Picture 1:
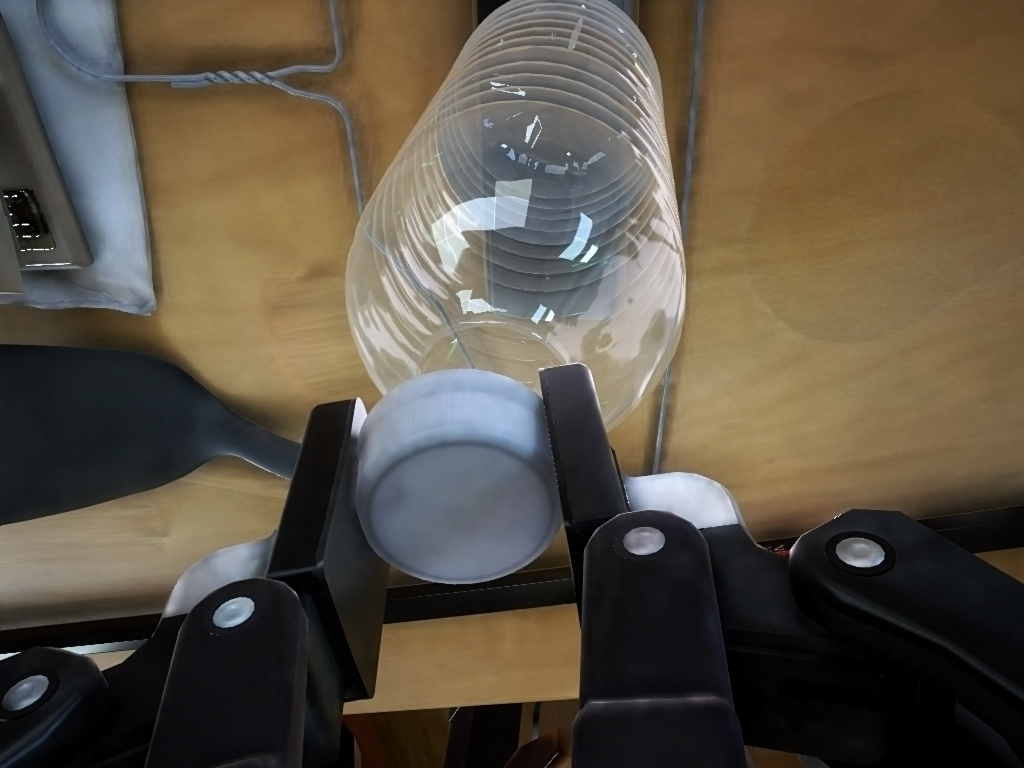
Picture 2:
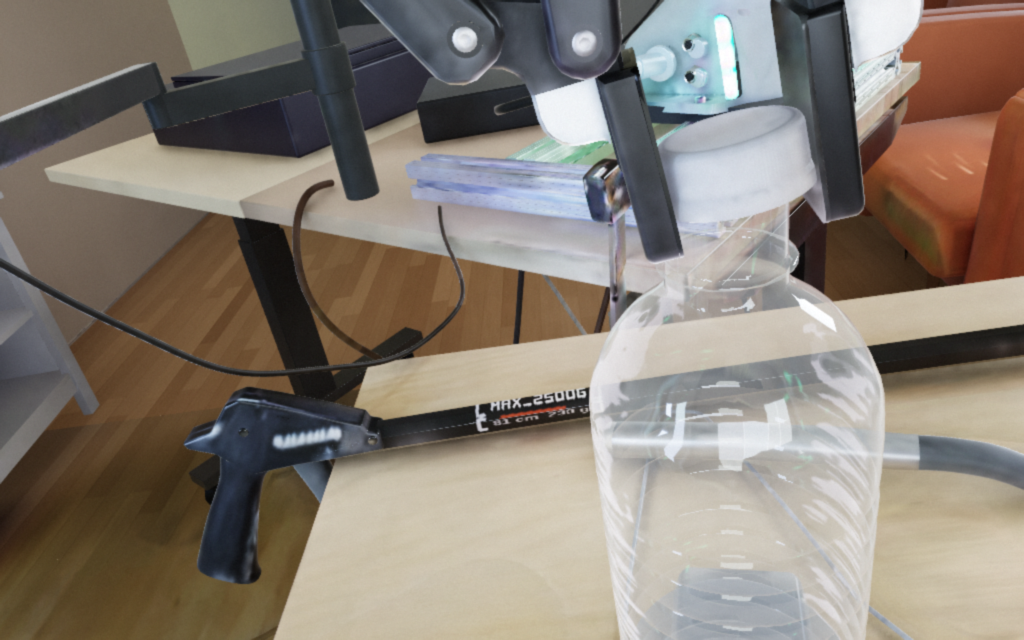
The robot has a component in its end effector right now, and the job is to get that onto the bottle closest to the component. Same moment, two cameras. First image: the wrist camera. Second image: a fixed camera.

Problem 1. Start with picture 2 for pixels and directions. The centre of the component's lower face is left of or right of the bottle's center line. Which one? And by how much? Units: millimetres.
2.7 mm right
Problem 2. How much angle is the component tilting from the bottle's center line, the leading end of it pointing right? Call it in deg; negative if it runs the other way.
9
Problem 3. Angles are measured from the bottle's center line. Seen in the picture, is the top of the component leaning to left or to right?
left
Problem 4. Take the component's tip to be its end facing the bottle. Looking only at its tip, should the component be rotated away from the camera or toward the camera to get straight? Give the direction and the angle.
Away from the camera, 2°
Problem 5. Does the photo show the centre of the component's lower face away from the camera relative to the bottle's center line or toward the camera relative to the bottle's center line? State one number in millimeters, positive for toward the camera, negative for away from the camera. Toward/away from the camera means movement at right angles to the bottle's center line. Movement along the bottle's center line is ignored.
0.4
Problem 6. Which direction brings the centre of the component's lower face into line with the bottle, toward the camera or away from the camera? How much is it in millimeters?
0.4 mm away
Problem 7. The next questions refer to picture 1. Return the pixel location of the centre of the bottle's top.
x=491, y=405
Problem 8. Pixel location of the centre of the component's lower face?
x=461, y=453
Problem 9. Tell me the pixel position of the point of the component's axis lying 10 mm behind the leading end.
x=462, y=503
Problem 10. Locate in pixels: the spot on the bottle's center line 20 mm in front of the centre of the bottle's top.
x=473, y=492
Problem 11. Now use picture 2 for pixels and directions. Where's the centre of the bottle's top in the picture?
x=724, y=251
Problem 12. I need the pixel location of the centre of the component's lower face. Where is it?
x=737, y=191
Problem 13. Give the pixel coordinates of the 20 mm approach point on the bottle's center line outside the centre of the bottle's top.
x=721, y=153
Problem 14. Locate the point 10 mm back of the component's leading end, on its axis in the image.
x=727, y=140
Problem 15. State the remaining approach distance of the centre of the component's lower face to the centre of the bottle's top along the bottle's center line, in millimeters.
12.4 mm
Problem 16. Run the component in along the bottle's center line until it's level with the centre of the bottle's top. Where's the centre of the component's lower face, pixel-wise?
x=738, y=251
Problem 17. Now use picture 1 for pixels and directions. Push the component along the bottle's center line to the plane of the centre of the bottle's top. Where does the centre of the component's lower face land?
x=473, y=402
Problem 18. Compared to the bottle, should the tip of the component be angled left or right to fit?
Right.
